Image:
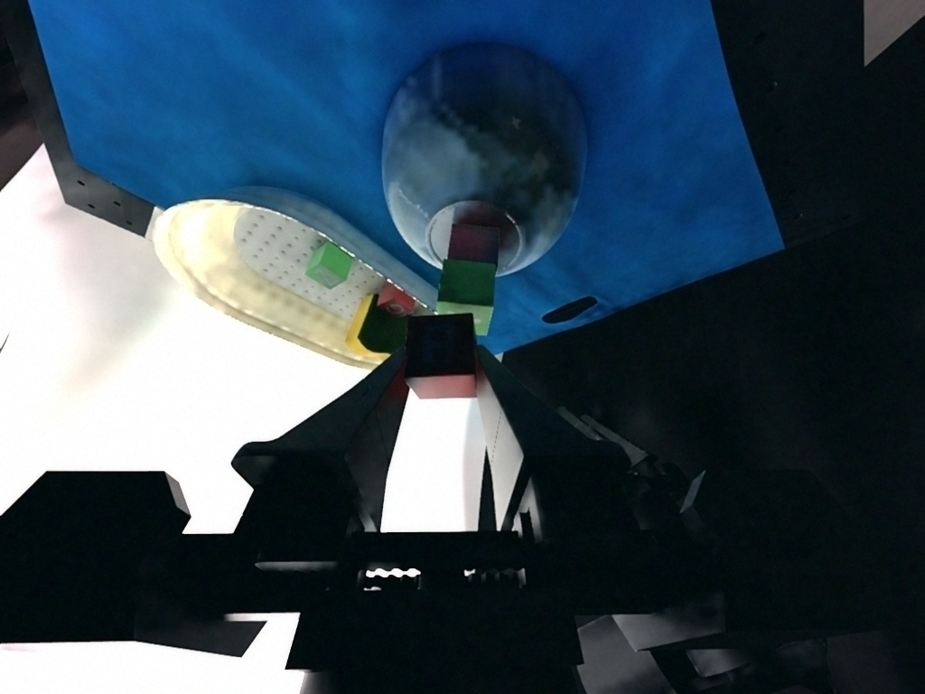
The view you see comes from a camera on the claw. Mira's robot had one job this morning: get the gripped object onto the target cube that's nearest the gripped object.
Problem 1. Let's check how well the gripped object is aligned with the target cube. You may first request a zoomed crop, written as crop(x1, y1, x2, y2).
crop(320, 220, 520, 420)
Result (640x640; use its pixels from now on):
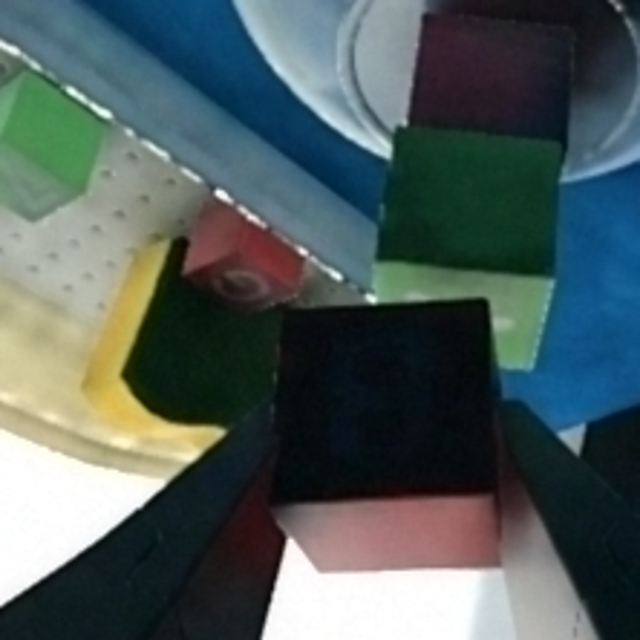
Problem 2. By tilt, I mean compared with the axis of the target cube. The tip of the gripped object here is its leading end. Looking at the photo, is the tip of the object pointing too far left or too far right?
It's pointing too far left.
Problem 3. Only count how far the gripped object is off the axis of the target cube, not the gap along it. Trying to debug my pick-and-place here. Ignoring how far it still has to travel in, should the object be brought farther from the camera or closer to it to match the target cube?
Farther
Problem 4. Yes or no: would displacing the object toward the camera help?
No
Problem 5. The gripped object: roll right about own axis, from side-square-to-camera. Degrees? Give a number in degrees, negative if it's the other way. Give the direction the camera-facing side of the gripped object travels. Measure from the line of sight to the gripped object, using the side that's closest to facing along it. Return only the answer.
-10
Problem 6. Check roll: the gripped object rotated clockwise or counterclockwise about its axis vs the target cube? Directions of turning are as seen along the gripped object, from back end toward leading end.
Counterclockwise
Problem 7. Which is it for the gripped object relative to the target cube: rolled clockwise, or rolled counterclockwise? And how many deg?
Counterclockwise, 9°
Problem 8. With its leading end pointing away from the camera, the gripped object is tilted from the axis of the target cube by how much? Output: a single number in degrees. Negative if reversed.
+1
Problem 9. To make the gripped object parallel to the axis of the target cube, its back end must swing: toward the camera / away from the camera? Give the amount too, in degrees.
Away, 1°
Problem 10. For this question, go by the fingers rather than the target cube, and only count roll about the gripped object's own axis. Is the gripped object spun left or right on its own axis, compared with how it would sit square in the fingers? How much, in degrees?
Left, 8°
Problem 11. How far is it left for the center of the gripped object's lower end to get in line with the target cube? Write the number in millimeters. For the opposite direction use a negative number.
-9
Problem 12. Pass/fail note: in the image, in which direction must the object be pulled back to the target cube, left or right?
Right
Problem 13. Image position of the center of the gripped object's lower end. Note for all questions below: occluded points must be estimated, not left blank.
(400, 354)
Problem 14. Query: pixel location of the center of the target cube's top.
(458, 320)
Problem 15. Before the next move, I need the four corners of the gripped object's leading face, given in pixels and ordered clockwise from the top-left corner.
(279, 306), (489, 293), (503, 395), (327, 404)
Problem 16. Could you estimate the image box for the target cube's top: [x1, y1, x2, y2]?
[371, 260, 555, 371]
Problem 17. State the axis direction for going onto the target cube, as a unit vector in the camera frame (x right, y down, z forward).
[0.09, -0.88, 0.46]
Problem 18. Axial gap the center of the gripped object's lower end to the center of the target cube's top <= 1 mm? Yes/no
No
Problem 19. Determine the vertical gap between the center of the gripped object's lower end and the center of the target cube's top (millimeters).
16 mm
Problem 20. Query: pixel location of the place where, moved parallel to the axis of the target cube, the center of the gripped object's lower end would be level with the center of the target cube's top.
(412, 267)
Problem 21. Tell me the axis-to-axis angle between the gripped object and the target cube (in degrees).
5°
